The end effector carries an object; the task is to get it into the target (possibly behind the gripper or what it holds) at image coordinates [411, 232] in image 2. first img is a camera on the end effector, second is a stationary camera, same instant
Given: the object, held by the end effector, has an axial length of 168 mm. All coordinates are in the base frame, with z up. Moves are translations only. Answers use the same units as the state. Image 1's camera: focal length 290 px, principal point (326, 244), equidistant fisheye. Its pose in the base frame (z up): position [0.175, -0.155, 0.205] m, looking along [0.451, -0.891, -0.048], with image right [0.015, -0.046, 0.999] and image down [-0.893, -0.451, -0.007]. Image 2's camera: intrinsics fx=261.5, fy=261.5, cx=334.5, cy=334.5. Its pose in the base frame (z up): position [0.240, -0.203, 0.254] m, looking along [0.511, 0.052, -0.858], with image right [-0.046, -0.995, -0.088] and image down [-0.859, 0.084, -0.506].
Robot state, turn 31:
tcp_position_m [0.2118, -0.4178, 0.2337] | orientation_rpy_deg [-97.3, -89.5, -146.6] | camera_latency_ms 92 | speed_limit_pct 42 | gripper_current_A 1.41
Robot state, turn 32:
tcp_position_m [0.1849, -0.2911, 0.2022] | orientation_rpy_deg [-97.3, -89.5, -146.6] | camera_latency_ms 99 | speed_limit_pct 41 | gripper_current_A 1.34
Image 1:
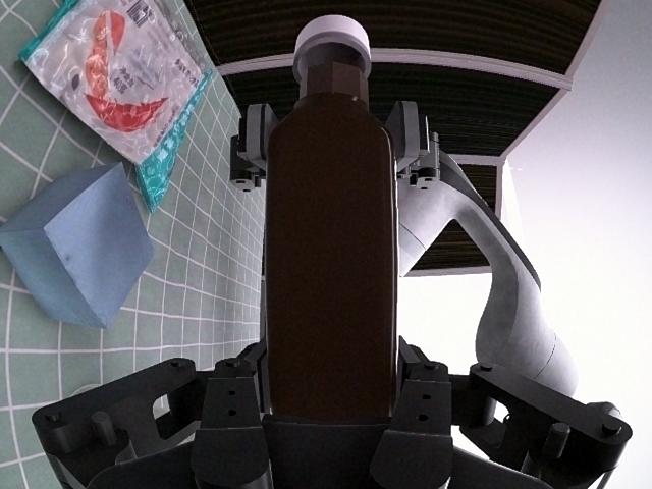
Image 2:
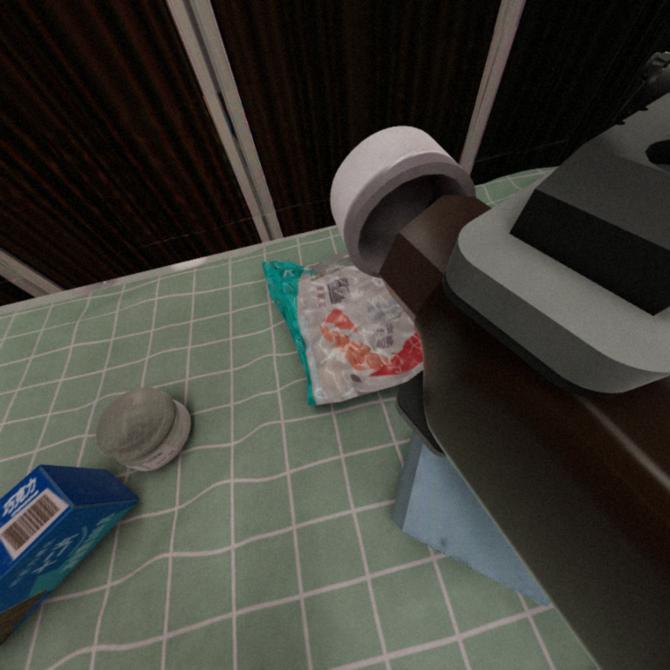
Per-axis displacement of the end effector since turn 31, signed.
[-0.0269, 0.1267, -0.0315]
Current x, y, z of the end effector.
[0.1849, -0.2911, 0.2022]
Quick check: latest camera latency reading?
99 ms
